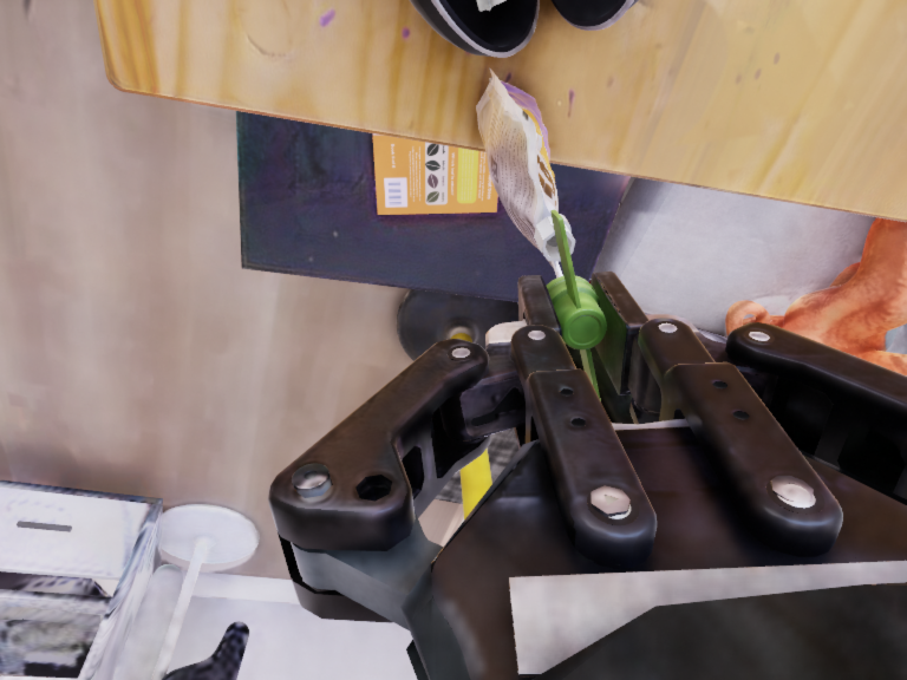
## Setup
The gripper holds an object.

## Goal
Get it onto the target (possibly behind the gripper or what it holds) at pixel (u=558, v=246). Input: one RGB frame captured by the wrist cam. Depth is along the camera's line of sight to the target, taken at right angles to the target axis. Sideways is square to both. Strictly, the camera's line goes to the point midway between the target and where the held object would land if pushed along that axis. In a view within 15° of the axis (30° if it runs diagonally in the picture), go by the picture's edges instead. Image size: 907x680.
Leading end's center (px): (565, 302)
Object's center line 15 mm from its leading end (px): (580, 322)
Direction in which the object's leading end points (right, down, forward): [-0.09, -0.46, 0.88]
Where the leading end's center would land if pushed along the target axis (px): (543, 254)
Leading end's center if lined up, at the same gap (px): (583, 293)
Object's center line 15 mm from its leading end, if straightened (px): (579, 330)
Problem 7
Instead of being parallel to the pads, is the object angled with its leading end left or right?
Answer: Left
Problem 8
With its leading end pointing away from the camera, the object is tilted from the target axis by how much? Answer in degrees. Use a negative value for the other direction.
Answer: +8
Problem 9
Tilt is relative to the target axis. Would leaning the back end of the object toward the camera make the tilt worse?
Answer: Yes
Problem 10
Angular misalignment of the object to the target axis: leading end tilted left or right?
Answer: Left
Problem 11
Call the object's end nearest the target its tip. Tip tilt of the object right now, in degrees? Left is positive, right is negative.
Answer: +5°
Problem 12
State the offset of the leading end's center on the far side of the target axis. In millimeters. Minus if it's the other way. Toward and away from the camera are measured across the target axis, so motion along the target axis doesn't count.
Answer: +0.2
